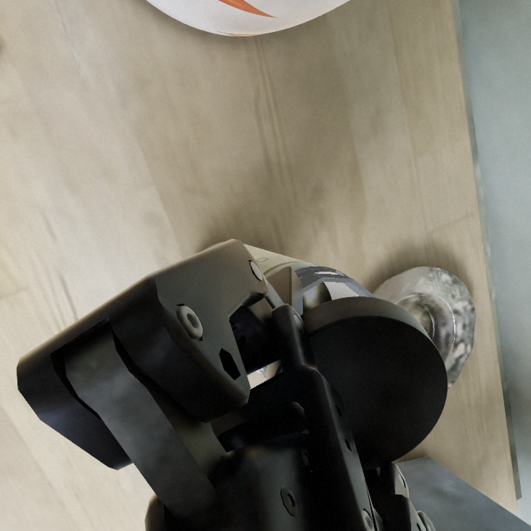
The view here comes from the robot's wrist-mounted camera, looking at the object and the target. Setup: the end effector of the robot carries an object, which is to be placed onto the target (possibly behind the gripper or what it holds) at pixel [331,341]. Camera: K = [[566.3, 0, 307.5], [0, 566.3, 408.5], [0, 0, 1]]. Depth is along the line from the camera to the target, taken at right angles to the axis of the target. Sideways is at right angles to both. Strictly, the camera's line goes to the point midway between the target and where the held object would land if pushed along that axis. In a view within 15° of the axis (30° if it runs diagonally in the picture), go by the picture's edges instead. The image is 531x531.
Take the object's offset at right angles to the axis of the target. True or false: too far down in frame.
True
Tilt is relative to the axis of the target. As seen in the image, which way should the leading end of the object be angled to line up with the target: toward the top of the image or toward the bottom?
bottom
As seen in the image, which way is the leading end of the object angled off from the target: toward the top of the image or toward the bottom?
top
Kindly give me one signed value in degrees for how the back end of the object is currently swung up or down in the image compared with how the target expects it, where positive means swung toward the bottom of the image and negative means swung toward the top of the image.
+19°
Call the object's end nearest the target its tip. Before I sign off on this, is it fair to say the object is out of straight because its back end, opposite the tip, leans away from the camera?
No
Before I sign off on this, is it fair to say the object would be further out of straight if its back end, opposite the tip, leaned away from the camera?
No
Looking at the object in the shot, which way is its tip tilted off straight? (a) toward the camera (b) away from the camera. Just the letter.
b
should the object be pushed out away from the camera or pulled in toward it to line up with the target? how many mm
pushed out away from the camera, 5.9 mm
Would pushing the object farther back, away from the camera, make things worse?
No
